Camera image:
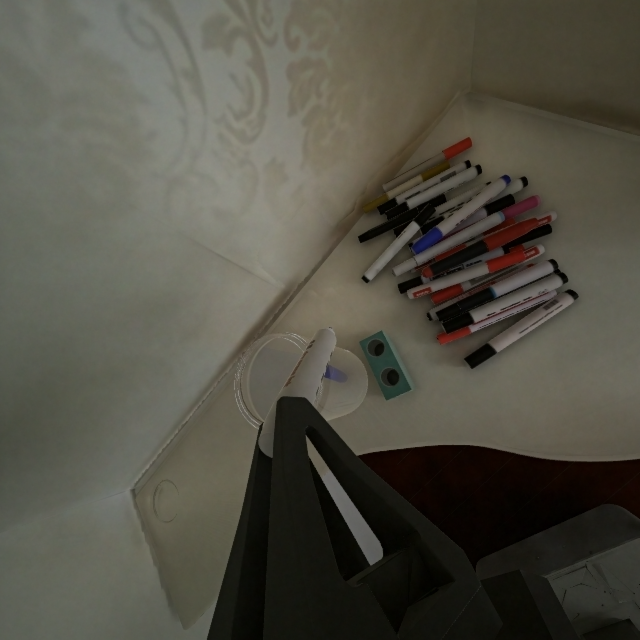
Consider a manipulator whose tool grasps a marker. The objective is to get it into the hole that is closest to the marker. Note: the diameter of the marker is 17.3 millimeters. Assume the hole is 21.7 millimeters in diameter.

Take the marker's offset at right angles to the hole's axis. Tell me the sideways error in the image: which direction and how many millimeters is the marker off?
Left, 4 mm

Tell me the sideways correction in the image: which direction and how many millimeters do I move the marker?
Right, 4 mm

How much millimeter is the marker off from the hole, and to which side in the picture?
4 mm to the left

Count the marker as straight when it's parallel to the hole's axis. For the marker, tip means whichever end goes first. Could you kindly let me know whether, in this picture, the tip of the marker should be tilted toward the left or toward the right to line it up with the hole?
The tip should be tilted toward the right.

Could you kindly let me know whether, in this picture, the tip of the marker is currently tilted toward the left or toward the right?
The tip is tilted toward the left.

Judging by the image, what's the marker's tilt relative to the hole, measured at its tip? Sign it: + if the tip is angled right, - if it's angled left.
-9°

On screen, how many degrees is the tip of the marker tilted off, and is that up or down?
32°, up

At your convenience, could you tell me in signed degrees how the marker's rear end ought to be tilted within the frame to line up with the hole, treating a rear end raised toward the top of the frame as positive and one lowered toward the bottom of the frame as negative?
+32°
